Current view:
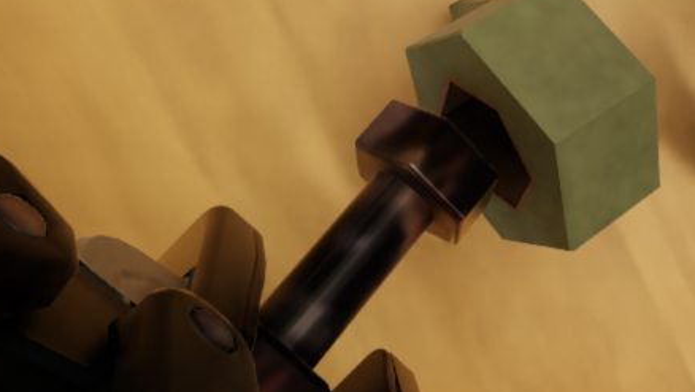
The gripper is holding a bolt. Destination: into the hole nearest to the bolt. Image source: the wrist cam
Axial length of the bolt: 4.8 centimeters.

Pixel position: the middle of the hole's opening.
(483, 146)
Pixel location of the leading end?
(446, 146)
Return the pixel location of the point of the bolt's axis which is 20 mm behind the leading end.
(363, 245)
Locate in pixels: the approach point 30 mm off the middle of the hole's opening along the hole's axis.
(326, 246)
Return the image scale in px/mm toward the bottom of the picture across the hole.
6.2
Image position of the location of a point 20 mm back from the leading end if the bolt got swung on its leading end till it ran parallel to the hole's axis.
(338, 214)
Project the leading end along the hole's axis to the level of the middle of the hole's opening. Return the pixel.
(481, 125)
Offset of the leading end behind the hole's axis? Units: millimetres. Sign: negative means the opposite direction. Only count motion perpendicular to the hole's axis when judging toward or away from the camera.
-3.8
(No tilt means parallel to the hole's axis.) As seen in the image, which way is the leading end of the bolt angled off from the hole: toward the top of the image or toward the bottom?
top
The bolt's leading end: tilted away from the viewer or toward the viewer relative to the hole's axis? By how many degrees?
0°
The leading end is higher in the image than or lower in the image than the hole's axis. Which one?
higher
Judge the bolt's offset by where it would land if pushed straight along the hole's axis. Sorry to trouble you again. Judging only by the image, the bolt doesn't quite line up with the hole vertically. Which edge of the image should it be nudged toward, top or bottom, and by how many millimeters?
Bottom, 3.0 mm
